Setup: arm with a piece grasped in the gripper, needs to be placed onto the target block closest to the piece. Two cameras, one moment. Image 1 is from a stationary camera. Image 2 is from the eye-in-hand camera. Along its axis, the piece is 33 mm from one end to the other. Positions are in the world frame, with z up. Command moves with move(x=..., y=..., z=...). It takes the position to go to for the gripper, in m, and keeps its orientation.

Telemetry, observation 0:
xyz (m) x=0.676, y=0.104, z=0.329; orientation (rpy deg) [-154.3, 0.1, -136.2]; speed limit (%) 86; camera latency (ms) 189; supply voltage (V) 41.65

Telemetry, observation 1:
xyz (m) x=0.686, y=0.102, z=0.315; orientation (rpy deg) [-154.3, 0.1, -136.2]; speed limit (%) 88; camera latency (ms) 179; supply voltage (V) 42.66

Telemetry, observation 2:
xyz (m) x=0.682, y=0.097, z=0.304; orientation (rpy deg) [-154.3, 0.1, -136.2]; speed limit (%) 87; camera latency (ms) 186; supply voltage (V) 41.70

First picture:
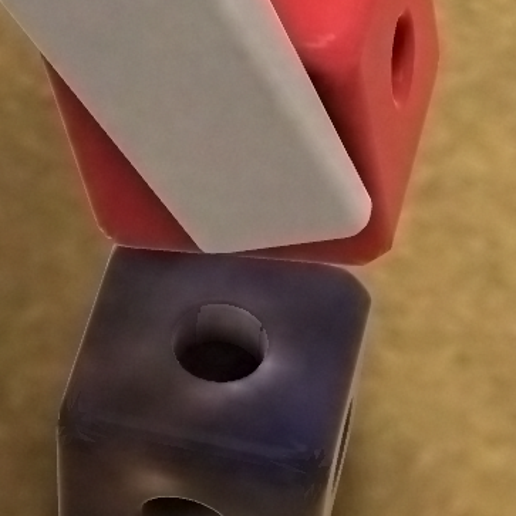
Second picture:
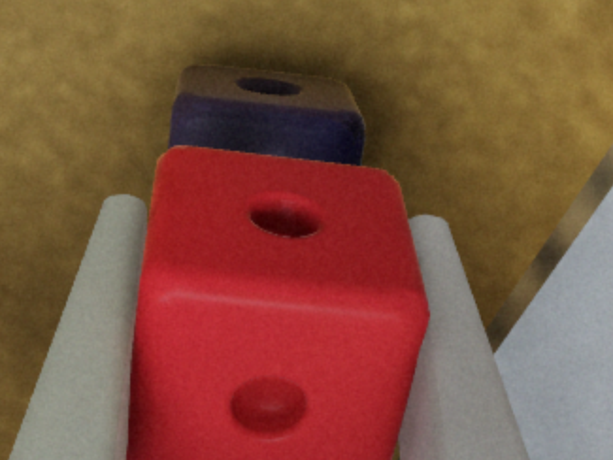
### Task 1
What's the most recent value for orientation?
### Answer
[-154.3, 0.1, -136.2]
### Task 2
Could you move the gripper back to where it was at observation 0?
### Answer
move(x=0.676, y=0.104, z=0.329)
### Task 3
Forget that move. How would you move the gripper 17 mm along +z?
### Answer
move(x=0.682, y=0.097, z=0.321)
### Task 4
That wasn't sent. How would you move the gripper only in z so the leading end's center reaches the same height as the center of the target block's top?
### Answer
move(x=0.682, y=0.097, z=0.268)
